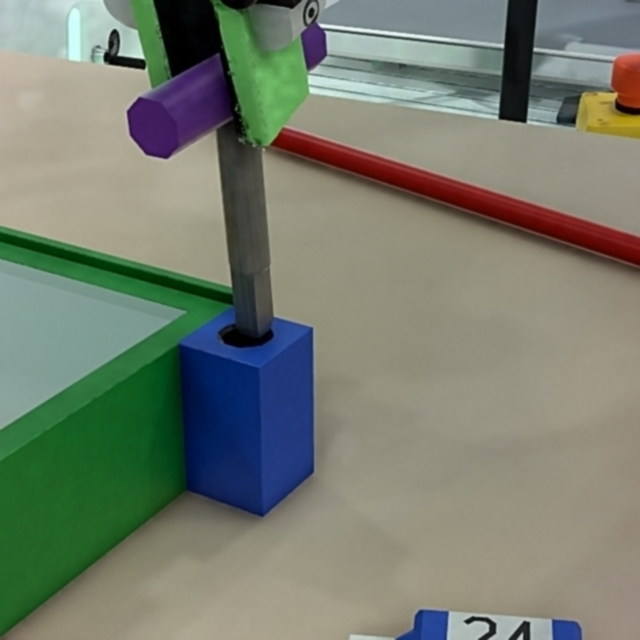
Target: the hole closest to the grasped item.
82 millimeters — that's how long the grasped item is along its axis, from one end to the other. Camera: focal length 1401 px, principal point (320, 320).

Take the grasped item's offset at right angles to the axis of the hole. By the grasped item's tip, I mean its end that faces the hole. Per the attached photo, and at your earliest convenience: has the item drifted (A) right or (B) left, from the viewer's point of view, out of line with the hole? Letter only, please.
A

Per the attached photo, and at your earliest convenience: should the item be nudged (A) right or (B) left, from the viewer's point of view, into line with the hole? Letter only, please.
B

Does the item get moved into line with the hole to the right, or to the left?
left

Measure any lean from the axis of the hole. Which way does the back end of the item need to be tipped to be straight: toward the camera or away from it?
The back end needs to be tipped away from the camera.

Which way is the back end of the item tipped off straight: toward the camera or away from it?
The back end is tipped toward the camera.

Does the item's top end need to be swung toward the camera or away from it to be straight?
The top end needs to be swung away from the camera.

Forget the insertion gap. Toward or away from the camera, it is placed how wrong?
Too much toward the camera

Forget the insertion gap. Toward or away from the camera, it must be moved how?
Away from the camera

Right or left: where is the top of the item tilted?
left

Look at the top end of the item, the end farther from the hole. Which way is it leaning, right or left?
Left
